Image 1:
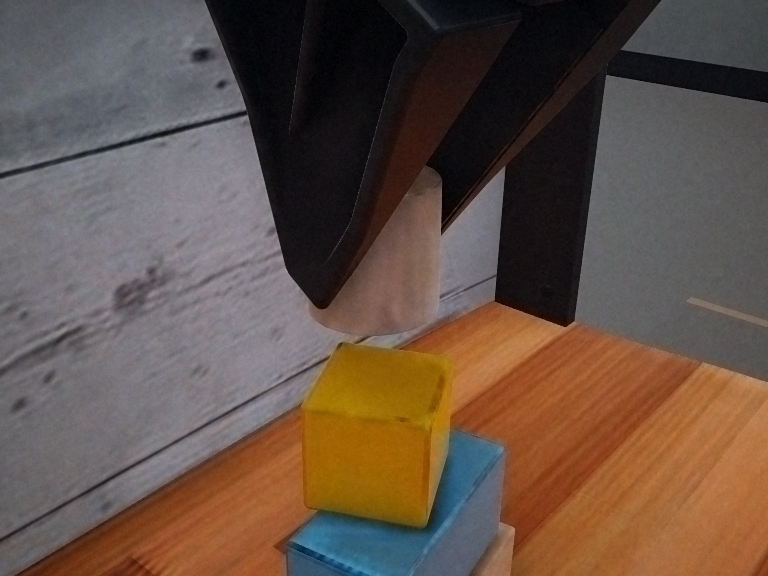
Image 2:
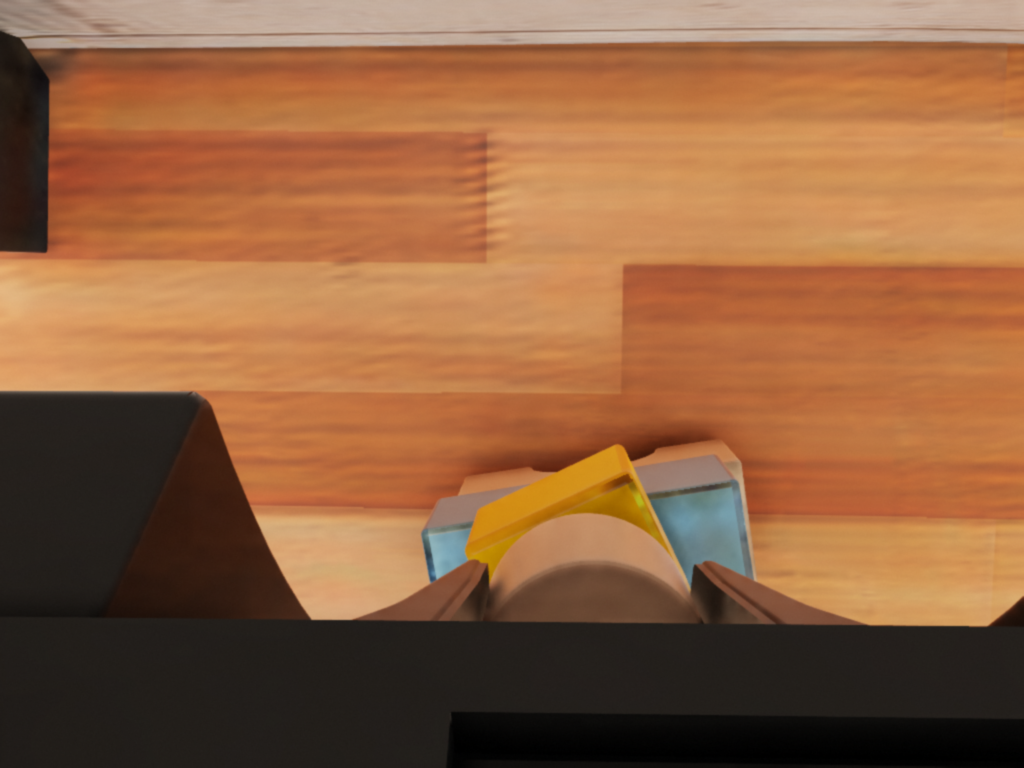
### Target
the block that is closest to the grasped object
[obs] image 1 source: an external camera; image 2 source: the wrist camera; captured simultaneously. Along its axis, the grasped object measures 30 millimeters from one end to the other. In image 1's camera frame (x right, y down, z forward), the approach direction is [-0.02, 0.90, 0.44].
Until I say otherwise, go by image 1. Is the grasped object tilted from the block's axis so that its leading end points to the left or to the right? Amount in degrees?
Right, 1°
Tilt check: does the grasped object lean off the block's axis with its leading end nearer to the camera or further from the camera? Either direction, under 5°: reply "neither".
neither
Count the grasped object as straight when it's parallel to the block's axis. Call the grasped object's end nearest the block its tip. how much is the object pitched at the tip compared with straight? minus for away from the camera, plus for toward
+2°
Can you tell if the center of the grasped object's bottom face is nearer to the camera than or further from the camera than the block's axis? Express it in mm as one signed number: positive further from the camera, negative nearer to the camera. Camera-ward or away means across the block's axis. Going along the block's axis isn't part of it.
+1.4
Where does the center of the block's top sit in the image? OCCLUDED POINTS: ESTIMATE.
(380, 378)
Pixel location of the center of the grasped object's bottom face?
(373, 307)
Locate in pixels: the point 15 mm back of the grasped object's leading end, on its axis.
(372, 244)
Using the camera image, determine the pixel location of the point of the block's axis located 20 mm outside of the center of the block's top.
(382, 301)
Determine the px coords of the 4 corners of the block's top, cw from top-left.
(337, 339), (454, 355), (430, 425), (298, 404)
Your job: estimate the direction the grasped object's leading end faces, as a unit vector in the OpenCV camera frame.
[0.01, 0.91, 0.42]
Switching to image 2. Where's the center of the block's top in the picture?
(584, 591)
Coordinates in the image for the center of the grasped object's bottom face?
(586, 611)
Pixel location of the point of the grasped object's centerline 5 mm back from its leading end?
(587, 621)
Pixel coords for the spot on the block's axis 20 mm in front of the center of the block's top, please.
(587, 632)
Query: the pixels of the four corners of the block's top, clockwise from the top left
(460, 549), (630, 470), (709, 633), (540, 709)
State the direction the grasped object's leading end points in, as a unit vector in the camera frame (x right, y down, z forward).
[0.04, -0.07, 1.00]
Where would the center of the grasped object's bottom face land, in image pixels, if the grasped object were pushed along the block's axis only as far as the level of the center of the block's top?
(584, 577)
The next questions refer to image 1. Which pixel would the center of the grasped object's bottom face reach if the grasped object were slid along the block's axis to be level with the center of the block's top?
(372, 375)
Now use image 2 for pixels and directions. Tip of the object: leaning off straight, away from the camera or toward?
Away
